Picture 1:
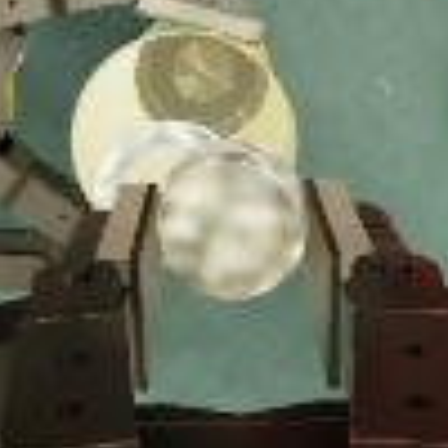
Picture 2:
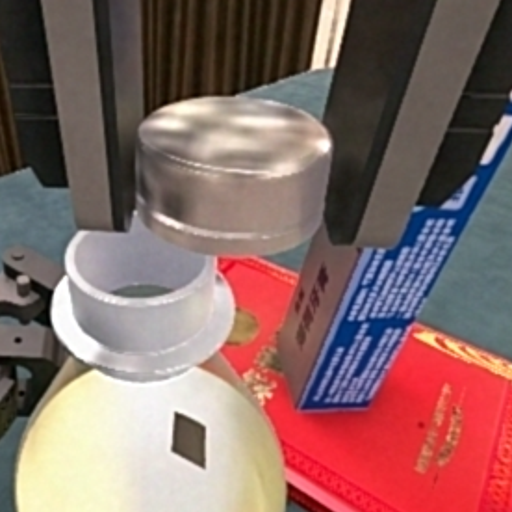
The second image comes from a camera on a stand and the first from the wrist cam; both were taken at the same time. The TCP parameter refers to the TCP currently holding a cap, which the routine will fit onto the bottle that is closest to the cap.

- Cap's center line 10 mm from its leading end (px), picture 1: (231, 225)
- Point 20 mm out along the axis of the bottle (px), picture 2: (137, 139)
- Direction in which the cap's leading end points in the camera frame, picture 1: [0.02, -0.19, 0.98]
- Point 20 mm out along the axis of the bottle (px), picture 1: (158, 241)
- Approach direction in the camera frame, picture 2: [0.04, 0.82, 0.57]
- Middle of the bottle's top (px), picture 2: (140, 250)
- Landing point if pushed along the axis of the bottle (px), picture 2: (222, 247)
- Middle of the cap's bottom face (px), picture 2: (226, 202)
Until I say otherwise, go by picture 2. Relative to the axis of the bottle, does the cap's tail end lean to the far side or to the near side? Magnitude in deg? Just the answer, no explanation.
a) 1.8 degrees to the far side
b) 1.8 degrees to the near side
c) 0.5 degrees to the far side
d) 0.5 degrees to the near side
a
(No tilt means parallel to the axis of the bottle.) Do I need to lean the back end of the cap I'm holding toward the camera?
Yes.
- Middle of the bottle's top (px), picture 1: (166, 209)
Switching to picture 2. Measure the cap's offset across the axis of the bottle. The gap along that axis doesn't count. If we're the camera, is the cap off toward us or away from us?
away from us
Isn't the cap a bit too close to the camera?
No
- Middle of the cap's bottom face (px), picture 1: (231, 210)
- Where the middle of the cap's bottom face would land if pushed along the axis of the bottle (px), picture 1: (231, 197)
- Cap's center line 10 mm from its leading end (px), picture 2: (231, 143)
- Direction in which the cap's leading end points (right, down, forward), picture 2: [0.03, 0.84, 0.54]
